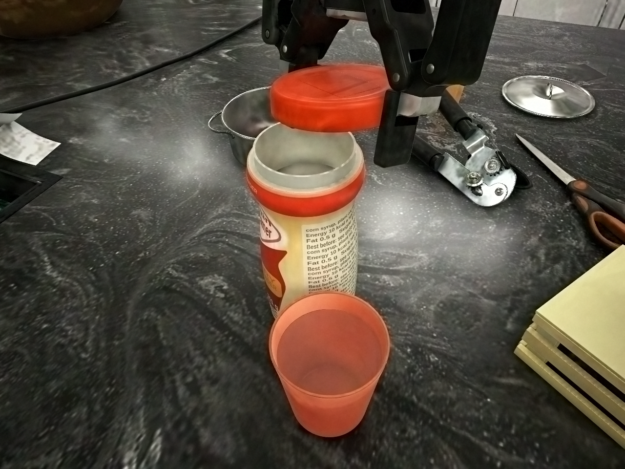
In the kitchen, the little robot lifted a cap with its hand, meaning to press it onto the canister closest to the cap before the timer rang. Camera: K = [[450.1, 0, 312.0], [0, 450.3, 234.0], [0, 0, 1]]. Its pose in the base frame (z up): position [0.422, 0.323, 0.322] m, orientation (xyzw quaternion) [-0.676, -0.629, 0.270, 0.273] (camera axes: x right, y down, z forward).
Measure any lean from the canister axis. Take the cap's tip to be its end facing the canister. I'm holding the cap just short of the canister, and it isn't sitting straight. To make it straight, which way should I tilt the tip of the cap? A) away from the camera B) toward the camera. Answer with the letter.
A
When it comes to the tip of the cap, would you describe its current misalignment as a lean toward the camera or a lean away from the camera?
Toward
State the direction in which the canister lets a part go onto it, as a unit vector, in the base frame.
[0.00, 0.00, -1.00]
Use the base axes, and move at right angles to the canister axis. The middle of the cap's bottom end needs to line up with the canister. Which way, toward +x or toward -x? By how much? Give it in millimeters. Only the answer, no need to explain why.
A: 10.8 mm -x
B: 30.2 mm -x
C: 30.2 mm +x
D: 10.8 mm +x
A
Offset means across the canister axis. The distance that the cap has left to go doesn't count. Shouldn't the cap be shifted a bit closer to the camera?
No
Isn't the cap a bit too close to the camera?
Yes
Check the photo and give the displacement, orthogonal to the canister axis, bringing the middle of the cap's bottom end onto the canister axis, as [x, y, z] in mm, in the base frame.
[-10.8, -19.2, 0.0]
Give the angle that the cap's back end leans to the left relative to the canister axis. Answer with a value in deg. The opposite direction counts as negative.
2
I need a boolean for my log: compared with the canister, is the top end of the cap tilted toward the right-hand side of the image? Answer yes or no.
no
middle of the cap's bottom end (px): (338, 106)
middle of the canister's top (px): (304, 144)
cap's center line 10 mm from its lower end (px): (337, 88)
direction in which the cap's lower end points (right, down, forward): [0.05, 0.82, 0.57]
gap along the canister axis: 30.6 mm
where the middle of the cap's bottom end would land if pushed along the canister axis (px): (337, 152)
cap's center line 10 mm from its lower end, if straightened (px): (338, 89)
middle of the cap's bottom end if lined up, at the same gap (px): (302, 98)
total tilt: 10°
